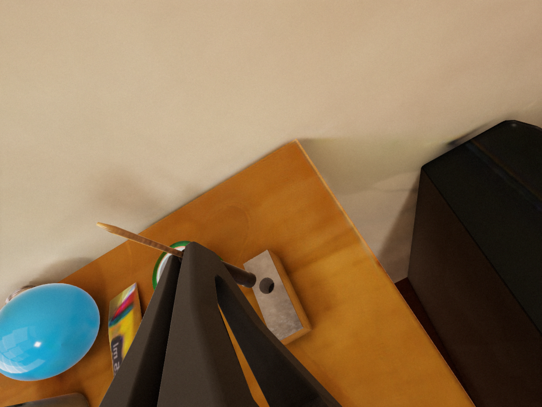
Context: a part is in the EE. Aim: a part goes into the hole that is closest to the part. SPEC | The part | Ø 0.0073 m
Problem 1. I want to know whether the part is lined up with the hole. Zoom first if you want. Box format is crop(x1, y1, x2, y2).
crop(210, 230, 310, 330)
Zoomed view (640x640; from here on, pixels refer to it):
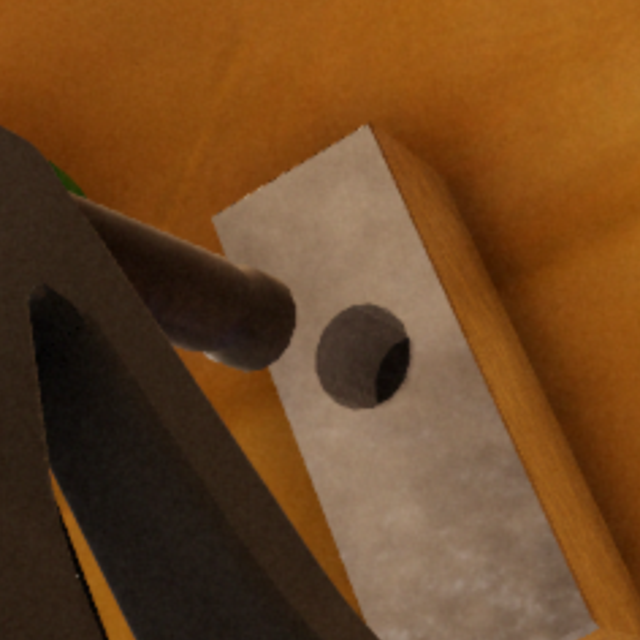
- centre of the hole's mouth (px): [362, 356]
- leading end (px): [259, 324]
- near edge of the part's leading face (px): [296, 341]
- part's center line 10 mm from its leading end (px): [187, 296]
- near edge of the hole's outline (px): [406, 376]
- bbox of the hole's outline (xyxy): [315, 303, 410, 410]
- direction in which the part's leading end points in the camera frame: [0.47, 0.41, 0.78]
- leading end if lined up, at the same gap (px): [267, 310]
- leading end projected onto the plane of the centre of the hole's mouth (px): [355, 368]

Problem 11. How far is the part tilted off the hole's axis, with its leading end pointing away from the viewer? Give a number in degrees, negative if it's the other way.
-6

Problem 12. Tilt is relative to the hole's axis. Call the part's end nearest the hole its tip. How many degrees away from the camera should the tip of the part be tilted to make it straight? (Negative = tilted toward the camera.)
6°
